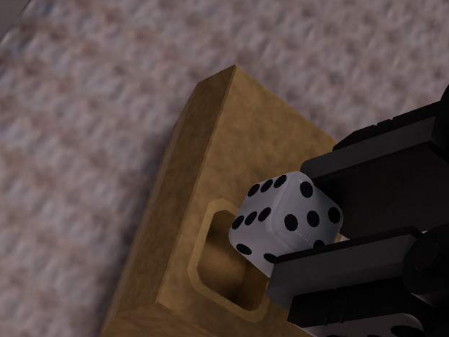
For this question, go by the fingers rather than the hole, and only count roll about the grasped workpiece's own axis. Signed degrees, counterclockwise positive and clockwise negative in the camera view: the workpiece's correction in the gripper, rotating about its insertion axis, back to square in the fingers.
9.7°
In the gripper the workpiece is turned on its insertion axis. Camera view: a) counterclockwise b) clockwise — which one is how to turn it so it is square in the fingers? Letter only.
a
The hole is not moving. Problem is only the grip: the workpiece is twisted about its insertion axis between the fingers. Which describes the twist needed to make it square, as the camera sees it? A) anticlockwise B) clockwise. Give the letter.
A
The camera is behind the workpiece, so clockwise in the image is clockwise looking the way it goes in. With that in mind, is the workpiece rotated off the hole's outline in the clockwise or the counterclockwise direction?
It's rotated off in the clockwise direction.
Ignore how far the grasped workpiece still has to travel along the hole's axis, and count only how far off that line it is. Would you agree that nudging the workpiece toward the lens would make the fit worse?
Yes
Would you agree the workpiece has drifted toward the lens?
Yes
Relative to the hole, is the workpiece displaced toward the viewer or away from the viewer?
Toward the viewer
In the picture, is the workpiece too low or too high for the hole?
It's too high in the picture.
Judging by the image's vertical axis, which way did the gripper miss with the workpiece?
Up
